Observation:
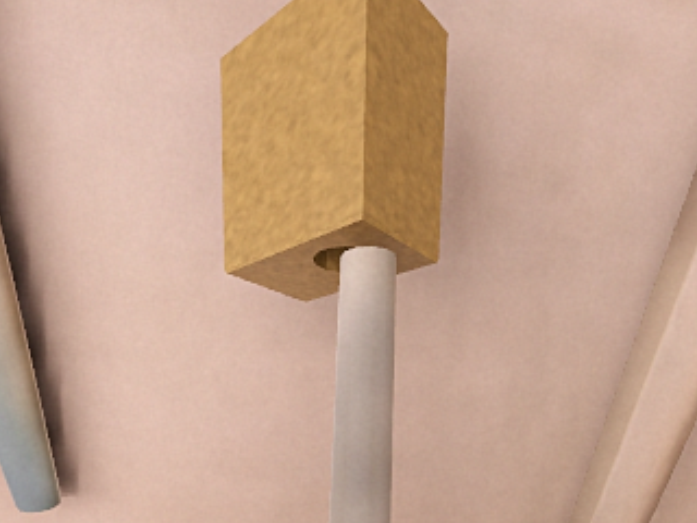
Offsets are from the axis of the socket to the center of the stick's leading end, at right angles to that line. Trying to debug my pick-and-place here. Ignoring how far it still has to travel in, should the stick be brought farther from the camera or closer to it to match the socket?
Farther
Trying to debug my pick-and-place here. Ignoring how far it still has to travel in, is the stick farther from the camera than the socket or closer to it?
Closer
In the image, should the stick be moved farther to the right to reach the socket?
No
